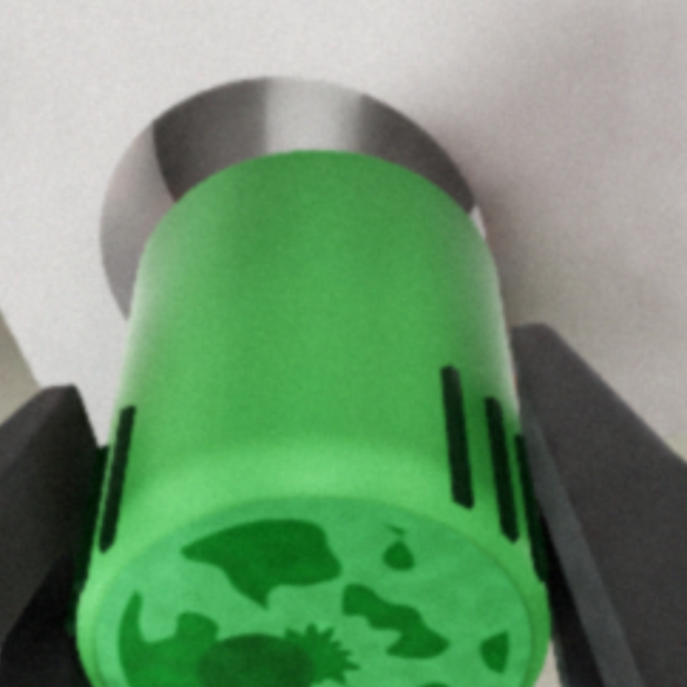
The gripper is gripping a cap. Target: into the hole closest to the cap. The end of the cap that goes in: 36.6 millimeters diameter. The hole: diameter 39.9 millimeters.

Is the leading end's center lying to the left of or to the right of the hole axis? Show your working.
Leading end at [317, 303], hole at [291, 258]
Gap along the axis ≈ 4.2 mm
Pushed straight in, it lands at [321, 282]
Its miss has a component of 35.1 px to the right
Scale that way ≈ 9.71 px/mm
Offset = 35.1 / 9.71 = 3.6 mm
Answer: Right
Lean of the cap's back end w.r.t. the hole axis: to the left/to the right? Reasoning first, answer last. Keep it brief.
Leading end at [317, 303]
30 mm back along its center line: [315, 514]
If it were straight, that would be at [277, 490]
The difference has a component of 42.3 px to the right
At about 11.81 px/mm, that's 42.3 / 11.81 = 3.6 mm
Its back end leans asin(3.6 / 30) = 7° that way, so its leading end points to the left
Answer: Right
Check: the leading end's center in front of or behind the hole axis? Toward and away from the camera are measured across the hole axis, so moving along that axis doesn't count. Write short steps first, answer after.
Leading end at [317, 303], hole at [291, 258]
Gap along the axis ≈ 4.2 mm
Pushed straight in, it lands at [321, 282]
Its miss has a component of 16.9 px away from the viewer
Scale that way ≈ 8.31 px/mm
Offset = 16.9 / 8.31 = 2.0 mm
Answer: Behind
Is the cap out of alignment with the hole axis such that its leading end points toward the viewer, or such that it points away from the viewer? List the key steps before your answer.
Leading end at [317, 303]
30 mm back along its center line: [315, 514]
If it were straight, that would be at [277, 490]
The difference has a component of 17.4 px away from the viewer
At about 9.11 px/mm, that's 17.4 / 9.11 = 1.9 mm
Its back end leans asin(1.9 / 30) = 4° that way, so its leading end points toward the viewer
Answer: Toward
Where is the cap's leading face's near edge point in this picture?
[355, 150]
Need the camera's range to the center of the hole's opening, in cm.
15.1 cm
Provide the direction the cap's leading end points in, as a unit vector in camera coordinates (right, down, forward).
[-0.01, -0.62, 0.79]
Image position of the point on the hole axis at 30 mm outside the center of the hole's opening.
[247, 432]
